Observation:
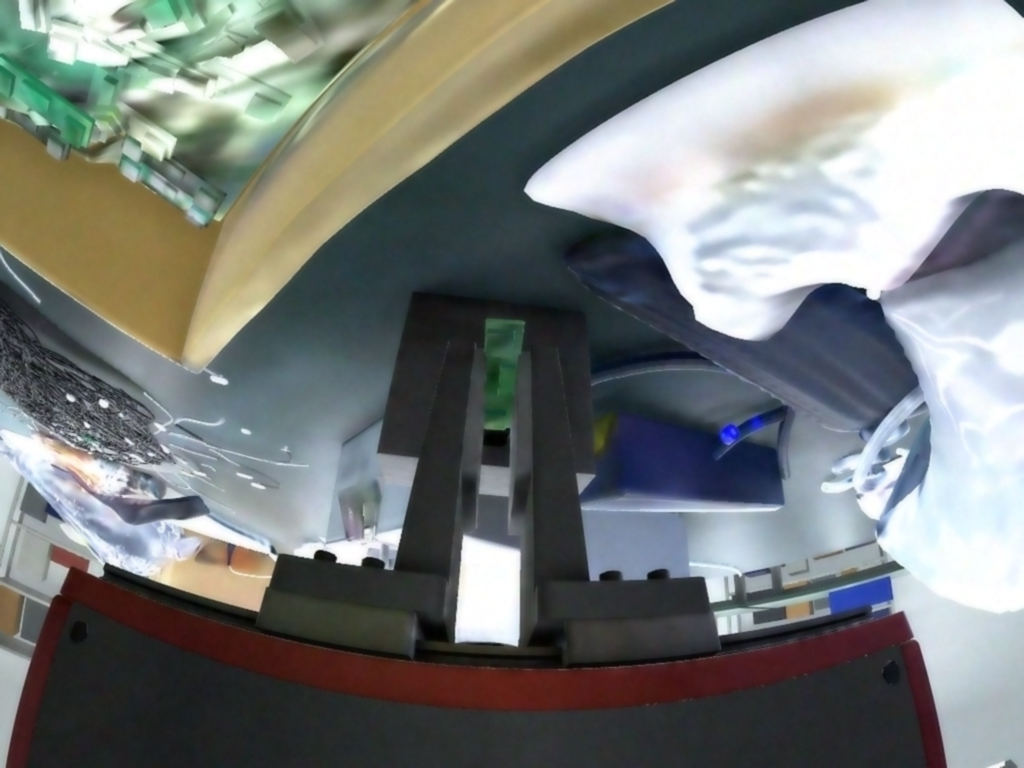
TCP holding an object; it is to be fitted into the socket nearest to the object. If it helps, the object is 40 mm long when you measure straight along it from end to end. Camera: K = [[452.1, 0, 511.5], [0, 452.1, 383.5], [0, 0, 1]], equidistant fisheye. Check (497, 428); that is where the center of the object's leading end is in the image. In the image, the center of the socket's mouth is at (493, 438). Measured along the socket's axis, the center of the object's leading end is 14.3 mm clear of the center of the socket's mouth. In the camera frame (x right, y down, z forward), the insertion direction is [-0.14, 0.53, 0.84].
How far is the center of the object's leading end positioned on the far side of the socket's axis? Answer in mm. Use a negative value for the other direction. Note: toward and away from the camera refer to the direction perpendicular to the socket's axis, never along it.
-3
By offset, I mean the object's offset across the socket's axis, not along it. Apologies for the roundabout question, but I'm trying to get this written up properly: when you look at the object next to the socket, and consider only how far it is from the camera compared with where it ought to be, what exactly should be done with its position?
Move it farther from the camera
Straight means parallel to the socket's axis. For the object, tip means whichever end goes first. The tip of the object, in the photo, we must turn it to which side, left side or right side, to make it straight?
left
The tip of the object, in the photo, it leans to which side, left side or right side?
right
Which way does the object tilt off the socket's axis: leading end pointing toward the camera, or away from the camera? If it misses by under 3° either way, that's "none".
Toward
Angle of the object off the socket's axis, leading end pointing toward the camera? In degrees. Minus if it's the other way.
8
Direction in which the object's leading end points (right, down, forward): [-0.07, 0.66, 0.75]
